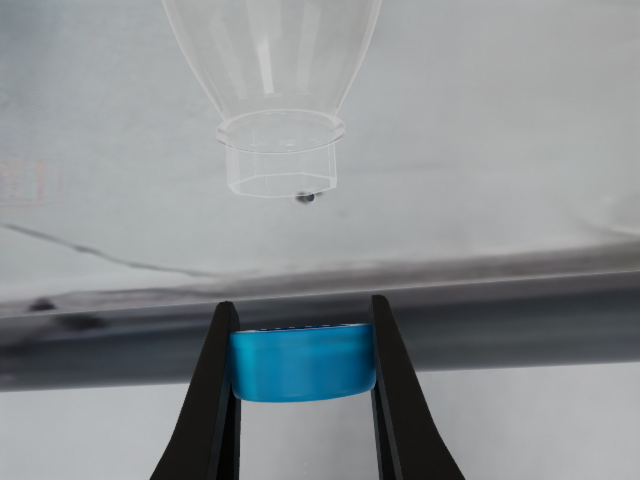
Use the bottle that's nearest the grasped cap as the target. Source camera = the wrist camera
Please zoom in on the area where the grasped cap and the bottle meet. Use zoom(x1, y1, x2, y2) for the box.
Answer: zoom(160, 130, 470, 440)
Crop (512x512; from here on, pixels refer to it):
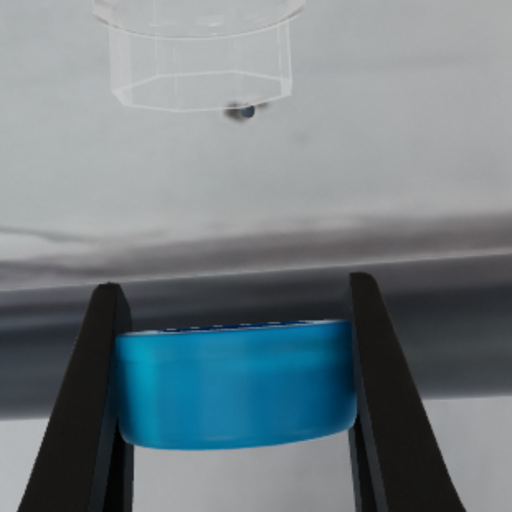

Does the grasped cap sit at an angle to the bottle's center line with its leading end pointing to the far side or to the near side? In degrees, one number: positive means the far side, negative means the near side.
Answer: +1

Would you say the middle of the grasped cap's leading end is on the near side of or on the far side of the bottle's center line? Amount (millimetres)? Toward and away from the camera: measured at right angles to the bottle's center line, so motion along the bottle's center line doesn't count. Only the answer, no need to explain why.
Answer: Near side, 2.8 mm

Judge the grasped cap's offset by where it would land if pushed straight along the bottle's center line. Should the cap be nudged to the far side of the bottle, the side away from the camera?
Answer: Yes

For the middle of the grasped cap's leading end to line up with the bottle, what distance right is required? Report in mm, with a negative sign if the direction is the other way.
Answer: -2.3

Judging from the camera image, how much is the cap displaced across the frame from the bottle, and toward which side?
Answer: 2.3 mm toward the right

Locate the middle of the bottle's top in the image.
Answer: (204, 92)

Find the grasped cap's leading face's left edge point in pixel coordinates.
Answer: (114, 334)

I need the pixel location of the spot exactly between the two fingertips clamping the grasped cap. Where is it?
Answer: (233, 291)

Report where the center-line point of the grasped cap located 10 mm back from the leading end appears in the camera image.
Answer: (237, 400)

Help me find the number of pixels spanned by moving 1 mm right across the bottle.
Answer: 6.9

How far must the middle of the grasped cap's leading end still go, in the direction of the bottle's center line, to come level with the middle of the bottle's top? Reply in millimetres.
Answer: 33.7 mm

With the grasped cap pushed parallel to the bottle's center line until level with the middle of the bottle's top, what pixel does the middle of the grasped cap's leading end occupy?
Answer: (220, 87)

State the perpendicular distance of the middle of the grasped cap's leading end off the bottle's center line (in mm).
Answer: 3.6 mm
